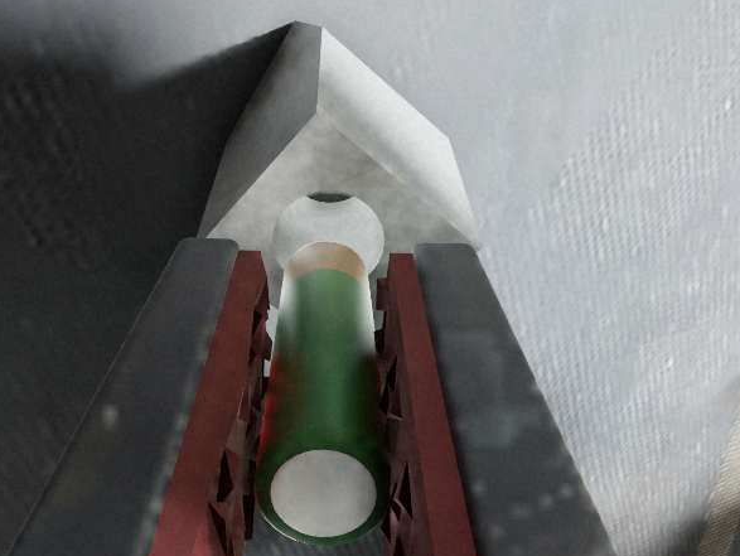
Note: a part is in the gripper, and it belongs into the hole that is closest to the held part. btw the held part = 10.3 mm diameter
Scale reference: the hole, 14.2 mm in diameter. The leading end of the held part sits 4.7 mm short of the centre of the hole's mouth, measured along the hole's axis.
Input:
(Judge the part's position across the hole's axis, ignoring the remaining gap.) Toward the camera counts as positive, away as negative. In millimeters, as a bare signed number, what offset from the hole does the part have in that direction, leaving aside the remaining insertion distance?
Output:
-2
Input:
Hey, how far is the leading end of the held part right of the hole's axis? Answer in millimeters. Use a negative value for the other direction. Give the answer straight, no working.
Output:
0
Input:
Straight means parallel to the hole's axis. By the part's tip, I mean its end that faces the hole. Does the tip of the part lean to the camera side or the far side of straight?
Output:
It leans to the far side, by 10°.
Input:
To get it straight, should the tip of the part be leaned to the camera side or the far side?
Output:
Lean it 10° to the camera side.
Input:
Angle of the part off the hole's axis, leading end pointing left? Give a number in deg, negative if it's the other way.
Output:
0
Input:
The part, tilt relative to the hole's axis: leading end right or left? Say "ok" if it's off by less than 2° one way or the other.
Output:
ok
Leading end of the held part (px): (325, 275)
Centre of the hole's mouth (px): (328, 242)
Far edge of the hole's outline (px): (326, 290)
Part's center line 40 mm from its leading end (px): (323, 460)
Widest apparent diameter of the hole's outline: 112 px
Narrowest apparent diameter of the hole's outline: 98 px
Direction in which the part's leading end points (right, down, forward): [0.06, -0.40, 0.91]
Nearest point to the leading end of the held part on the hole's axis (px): (327, 260)
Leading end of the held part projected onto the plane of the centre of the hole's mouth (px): (326, 257)
